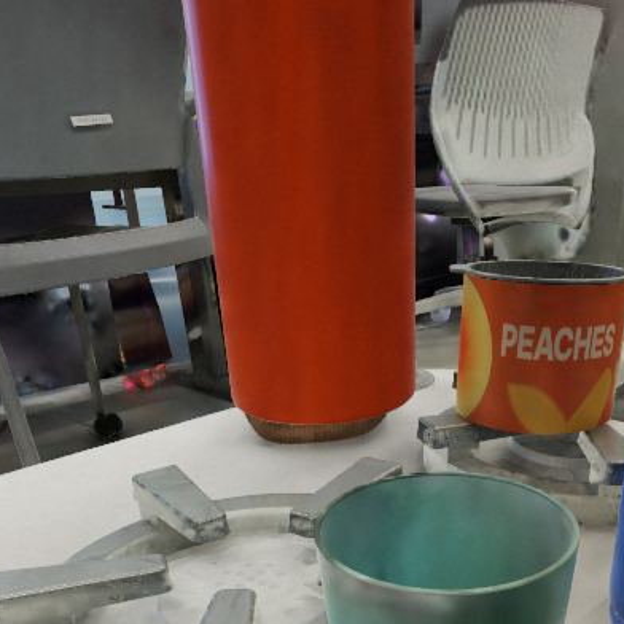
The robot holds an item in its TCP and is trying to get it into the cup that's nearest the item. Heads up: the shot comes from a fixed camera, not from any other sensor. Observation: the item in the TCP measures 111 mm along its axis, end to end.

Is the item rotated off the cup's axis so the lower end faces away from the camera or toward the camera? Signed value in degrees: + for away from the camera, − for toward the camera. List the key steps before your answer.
If it were straight, the item would be seen about 73° from end-on
It's seen about 72° from end-on
Its back end leans 73 - 72 = 1° toward the camera, so its lower end points away from the camera
Final answer: 1
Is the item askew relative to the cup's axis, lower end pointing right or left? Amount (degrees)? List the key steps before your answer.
Lower end at (324, 394)
50 mm back along its center line: (304, 89)
If it were straight, that would be at (304, 89)
The difference has a component of 1.4 px right
At about 6.33 px/mm, that's 1.4 / 6.33 = 0.2 mm
Its back end leans asin(0.2 / 50) = 0° that way
Final answer: 0°
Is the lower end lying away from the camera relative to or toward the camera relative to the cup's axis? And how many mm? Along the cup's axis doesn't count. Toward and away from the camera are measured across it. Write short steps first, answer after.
Lower end at (324, 394), cup at (444, 522)
Gap along the axis ≈ 19.6 mm
Pushed straight in, it lands at (330, 490)
Its miss has a component of 36.6 px away from the camera
Scale that way ≈ 2.3 px/mm
Offset = 36.6 / 2.3 = 15.9 mm
Final answer: away, 15.9 mm
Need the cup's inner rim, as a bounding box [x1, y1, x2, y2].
[319, 473, 573, 589]
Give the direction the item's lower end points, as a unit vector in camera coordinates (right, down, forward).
[0.03, 0.89, 0.45]
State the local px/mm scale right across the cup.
5.6
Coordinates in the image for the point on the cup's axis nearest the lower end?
(444, 418)
